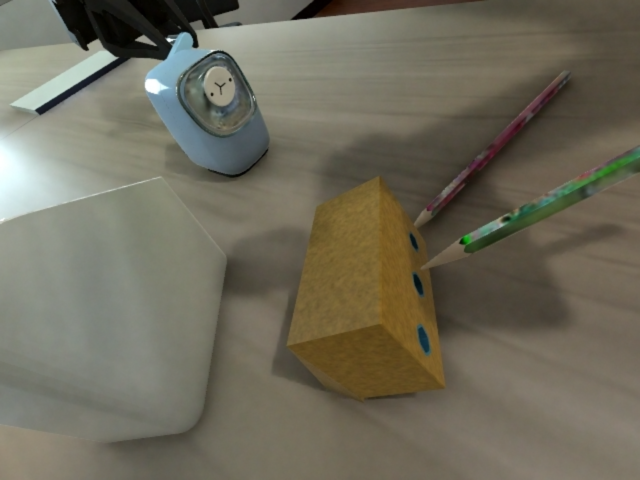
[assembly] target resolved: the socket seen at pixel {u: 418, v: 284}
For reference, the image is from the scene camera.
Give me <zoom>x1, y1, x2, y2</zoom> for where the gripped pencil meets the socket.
<zoom>360, 180, 530, 350</zoom>
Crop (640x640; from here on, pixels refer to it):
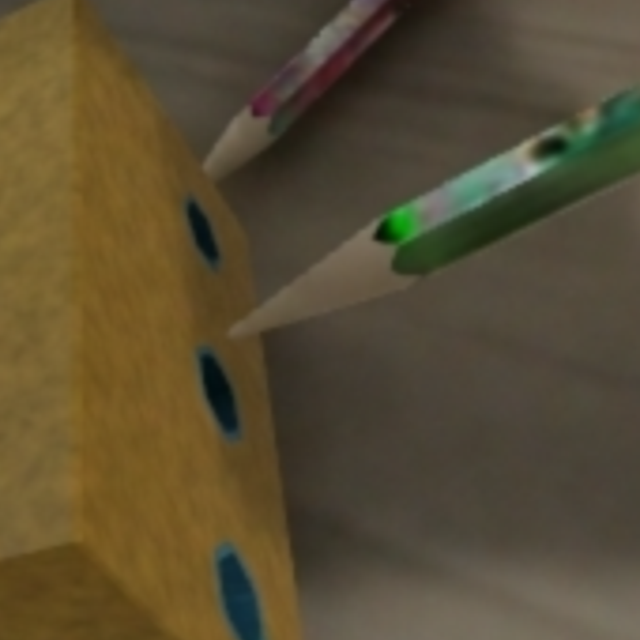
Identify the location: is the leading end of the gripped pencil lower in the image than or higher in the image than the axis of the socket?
Higher
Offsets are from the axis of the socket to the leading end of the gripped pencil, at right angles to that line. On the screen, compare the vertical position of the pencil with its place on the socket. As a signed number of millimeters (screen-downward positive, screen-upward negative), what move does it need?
+5.5 mm
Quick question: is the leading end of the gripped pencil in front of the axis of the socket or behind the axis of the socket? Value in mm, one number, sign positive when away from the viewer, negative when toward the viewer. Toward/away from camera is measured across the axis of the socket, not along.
-7.5
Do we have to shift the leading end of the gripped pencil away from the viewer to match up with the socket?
Yes
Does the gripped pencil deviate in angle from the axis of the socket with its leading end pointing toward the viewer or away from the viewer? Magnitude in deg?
4.2° away
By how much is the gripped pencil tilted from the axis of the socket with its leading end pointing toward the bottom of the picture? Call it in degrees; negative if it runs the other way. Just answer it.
+9.1
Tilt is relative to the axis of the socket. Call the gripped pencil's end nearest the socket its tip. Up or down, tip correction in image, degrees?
Up 9.1°
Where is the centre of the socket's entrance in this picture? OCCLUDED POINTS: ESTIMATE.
(219, 393)
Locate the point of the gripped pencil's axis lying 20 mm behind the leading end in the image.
(409, 245)
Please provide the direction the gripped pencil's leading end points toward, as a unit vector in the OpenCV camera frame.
[-0.71, 0.48, 0.52]
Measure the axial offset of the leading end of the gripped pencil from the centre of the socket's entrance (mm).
5.3
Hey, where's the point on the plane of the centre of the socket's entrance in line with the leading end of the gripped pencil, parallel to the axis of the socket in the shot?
(182, 350)
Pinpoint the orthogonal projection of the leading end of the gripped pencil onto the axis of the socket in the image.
(265, 380)
